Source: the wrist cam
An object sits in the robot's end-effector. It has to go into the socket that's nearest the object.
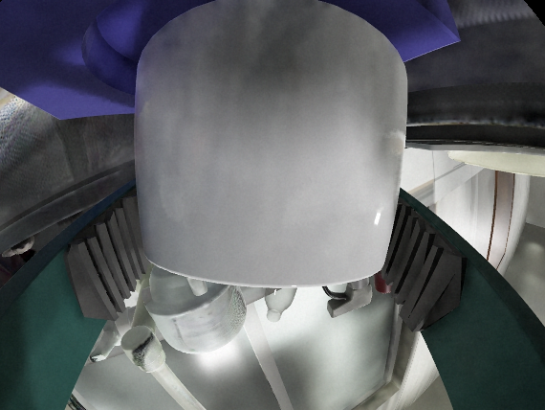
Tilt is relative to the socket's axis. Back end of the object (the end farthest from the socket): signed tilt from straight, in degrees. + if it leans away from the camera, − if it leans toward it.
-5°
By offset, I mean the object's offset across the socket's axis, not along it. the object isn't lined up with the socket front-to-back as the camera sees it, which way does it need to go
back, away from the camera
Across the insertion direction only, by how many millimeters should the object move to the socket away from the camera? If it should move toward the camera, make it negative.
+8 mm
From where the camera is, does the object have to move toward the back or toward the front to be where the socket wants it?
back
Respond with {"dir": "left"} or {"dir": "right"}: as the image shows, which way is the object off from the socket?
{"dir": "right"}
